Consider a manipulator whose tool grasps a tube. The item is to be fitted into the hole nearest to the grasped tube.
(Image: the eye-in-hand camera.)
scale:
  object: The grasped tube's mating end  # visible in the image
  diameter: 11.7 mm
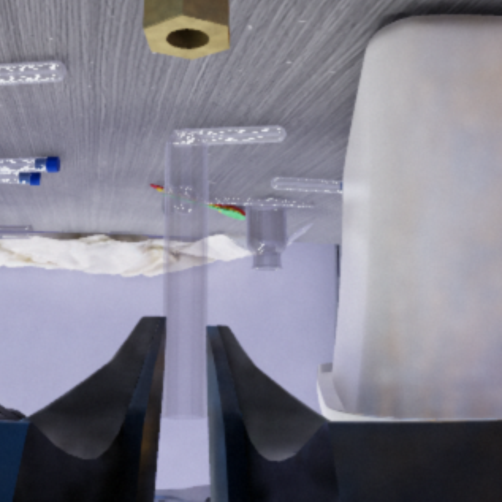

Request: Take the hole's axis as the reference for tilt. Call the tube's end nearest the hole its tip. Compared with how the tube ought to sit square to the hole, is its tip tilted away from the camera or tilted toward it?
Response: Away from the camera
